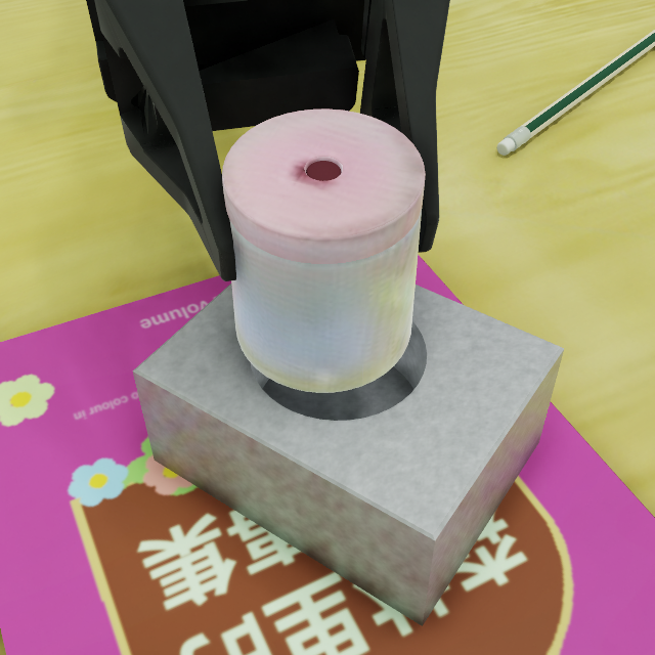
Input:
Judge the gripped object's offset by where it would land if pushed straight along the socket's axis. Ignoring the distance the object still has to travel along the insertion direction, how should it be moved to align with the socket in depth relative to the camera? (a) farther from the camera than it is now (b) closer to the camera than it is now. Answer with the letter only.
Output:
b
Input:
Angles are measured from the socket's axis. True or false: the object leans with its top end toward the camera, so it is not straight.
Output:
True
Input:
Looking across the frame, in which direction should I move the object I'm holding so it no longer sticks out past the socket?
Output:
To the right.
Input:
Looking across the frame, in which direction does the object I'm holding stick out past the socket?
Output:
To the left.
